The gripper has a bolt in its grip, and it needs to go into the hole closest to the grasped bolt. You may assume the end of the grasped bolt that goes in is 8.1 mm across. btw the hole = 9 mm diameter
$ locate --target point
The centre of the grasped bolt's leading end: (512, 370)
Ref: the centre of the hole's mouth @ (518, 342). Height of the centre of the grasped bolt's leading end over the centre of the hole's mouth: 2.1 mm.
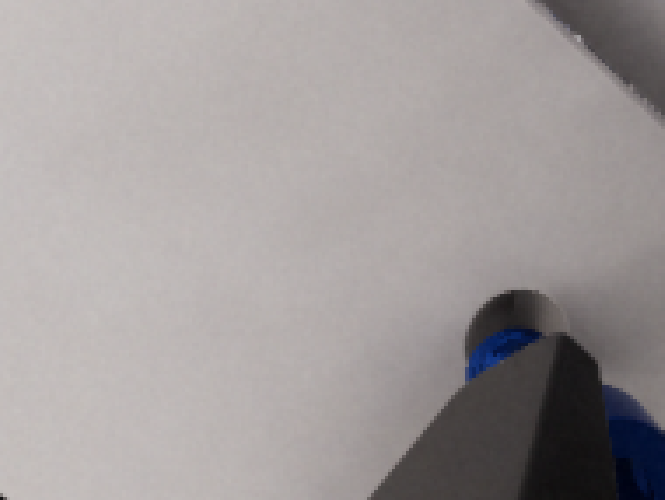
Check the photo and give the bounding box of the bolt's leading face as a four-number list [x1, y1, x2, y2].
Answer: [464, 324, 559, 416]

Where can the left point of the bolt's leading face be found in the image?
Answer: (464, 374)

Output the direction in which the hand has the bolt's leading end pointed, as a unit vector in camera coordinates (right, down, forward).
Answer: [-0.25, -0.24, 0.94]

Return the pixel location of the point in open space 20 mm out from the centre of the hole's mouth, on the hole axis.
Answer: (604, 408)

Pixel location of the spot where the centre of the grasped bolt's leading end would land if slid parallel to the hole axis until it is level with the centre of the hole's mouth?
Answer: (504, 364)

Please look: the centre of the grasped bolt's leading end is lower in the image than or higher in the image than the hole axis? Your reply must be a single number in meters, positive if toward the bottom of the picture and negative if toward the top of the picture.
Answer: +0.0018

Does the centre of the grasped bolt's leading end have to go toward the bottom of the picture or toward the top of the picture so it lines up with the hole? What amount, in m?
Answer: Up, 0.0018 m

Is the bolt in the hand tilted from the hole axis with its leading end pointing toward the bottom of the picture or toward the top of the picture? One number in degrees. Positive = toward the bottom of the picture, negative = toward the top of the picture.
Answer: -4

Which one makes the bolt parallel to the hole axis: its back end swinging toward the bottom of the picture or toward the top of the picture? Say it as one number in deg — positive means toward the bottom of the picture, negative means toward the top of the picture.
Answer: -4

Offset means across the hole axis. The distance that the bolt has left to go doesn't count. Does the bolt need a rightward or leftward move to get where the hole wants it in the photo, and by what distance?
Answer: Rightward, 1.2 mm

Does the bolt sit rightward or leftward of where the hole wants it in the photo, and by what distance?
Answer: Leftward, 1.2 mm
